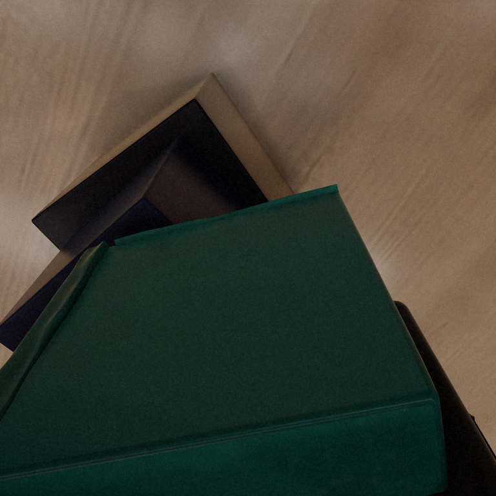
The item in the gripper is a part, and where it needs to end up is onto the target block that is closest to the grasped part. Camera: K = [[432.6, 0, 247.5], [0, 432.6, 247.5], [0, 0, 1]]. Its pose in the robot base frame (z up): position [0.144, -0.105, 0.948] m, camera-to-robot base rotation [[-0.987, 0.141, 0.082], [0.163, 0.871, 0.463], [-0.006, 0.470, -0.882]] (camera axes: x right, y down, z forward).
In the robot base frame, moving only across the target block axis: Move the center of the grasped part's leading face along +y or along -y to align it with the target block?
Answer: +y

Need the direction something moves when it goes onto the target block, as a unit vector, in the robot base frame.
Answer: [0.00, 0.00, -1.00]

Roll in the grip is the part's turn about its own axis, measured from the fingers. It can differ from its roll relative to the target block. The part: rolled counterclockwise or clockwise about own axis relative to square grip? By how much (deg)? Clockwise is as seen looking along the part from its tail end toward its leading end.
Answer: Clockwise, 5 deg

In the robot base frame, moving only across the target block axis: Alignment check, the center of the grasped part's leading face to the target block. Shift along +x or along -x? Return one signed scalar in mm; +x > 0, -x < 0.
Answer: 21.9

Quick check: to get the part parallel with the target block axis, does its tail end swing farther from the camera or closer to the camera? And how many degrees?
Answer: 0 deg

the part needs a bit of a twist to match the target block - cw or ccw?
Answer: ccw

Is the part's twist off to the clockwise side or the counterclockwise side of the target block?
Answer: clockwise

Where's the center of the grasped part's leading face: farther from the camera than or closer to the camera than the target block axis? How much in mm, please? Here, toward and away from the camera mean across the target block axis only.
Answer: Closer, 15.9 mm

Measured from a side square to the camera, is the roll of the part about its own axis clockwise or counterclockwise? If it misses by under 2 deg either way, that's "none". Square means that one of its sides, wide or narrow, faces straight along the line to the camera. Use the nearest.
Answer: Counterclockwise

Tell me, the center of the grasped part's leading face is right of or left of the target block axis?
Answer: Right

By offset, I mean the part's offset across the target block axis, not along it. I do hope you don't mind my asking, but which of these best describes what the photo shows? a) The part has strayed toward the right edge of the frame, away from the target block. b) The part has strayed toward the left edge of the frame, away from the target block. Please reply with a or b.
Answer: a

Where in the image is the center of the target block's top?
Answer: (149, 345)

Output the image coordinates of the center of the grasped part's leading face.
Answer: (240, 318)

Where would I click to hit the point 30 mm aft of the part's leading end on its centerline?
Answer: (235, 456)

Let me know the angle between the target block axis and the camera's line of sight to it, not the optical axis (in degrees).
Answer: 42 deg

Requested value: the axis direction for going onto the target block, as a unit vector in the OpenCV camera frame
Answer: [0.01, -0.47, 0.88]

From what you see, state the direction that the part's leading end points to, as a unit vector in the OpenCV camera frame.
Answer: [0.01, -0.47, 0.88]

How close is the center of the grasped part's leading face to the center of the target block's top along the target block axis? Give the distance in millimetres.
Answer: 5.9 mm

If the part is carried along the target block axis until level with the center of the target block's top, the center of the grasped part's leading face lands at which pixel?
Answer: (241, 300)

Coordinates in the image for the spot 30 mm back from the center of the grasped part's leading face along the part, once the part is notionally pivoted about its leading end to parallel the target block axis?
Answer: (236, 457)
